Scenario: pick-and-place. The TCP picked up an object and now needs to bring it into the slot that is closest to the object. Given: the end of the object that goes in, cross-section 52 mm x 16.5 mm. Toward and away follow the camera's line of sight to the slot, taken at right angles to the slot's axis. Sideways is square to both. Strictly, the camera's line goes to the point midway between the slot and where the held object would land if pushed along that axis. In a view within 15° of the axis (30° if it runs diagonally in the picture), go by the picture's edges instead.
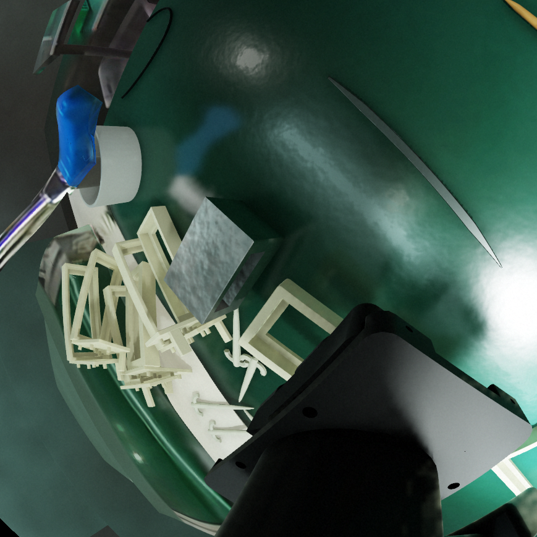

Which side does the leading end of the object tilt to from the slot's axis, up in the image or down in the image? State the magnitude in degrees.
Down, 5°
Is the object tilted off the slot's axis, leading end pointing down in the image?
Yes
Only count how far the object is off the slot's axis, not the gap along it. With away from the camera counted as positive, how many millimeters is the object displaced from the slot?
-9 mm
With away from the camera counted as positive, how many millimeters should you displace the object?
9 mm
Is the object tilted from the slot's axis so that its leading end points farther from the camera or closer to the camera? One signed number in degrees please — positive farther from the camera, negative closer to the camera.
-7
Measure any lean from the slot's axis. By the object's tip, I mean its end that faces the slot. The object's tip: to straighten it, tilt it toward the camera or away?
Away, by 7°.
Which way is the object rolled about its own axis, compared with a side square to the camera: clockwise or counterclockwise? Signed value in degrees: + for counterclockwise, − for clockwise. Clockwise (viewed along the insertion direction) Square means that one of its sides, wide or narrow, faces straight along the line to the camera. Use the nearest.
31
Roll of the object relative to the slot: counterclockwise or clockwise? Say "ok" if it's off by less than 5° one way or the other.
ok
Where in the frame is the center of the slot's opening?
(238, 283)
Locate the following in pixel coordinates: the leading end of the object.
(261, 311)
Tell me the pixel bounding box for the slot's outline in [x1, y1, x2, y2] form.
[213, 251, 265, 312]
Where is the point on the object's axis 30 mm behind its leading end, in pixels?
(299, 340)
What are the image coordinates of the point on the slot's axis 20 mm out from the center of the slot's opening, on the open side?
(259, 302)
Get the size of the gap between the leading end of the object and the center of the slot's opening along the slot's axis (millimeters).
27 mm
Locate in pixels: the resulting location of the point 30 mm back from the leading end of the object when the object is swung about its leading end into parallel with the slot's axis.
(296, 343)
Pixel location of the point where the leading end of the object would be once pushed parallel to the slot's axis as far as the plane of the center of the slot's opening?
(232, 283)
